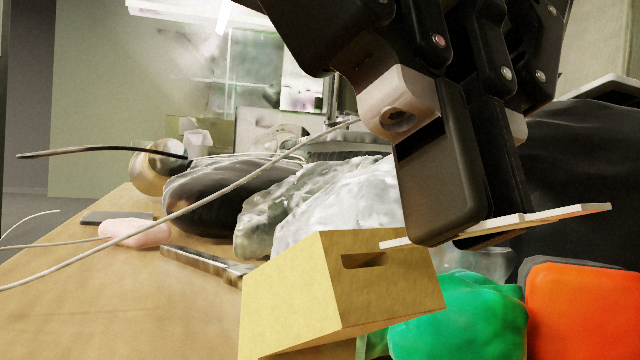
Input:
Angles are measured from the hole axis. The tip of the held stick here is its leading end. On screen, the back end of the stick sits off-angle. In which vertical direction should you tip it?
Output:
Up
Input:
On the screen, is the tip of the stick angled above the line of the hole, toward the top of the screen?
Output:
Yes
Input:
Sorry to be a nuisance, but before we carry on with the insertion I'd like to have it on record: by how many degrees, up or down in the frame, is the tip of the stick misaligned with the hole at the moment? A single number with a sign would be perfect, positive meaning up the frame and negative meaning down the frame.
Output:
+10°
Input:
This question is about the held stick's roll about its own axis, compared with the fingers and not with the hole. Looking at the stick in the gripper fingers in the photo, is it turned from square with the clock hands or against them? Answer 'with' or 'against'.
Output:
against
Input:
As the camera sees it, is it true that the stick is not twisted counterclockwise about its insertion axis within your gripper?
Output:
No
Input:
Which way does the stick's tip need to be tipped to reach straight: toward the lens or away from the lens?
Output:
Toward the lens, by 5°.
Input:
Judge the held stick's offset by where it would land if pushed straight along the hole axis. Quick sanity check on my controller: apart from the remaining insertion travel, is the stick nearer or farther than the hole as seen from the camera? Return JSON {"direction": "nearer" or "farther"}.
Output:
{"direction": "farther"}
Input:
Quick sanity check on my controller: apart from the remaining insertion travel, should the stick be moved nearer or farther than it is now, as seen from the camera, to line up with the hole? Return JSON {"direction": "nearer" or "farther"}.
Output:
{"direction": "nearer"}
